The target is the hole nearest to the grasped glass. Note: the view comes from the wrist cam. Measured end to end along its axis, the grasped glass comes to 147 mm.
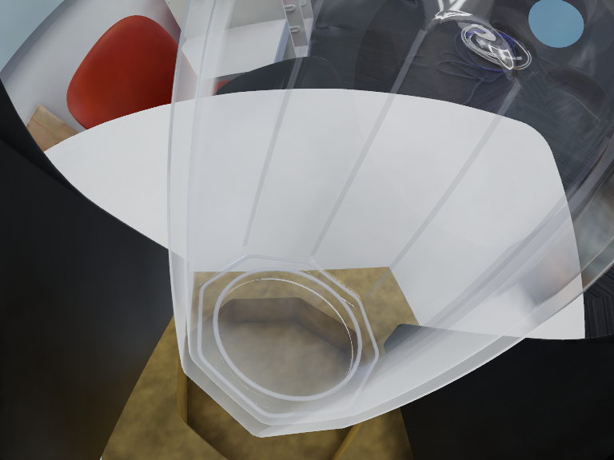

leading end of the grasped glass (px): (284,338)
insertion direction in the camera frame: [-0.16, 0.79, 0.60]
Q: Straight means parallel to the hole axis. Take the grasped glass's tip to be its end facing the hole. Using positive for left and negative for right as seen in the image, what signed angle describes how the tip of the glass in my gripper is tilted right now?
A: 11.3°
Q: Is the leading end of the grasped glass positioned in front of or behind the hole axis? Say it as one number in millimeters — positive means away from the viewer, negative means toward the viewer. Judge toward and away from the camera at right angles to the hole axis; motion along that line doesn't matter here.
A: 8
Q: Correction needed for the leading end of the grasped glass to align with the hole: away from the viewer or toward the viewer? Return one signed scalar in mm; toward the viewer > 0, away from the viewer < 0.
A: 8
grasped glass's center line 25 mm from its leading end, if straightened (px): (294,290)
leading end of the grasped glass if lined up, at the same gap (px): (279,358)
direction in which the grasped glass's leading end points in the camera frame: [-0.35, 0.73, 0.58]
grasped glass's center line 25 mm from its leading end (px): (311,294)
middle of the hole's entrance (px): (276,373)
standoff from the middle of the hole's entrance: 12 mm
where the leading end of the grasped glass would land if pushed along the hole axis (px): (281,354)
